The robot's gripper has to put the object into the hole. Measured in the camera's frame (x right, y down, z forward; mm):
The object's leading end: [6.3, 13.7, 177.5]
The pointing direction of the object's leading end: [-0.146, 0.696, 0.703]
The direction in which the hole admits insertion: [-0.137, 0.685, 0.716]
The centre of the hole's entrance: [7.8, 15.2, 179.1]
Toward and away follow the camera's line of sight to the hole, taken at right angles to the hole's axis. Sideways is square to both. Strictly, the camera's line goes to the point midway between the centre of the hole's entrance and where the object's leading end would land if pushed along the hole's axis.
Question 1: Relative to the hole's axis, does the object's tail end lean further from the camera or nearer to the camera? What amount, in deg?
Further, 1 degree
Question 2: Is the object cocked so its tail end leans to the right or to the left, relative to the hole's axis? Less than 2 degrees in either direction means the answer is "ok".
ok
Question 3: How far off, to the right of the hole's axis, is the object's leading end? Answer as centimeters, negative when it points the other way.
-0.17
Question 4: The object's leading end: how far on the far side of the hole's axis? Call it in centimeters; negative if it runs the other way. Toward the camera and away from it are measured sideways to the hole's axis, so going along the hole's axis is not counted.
-0.05
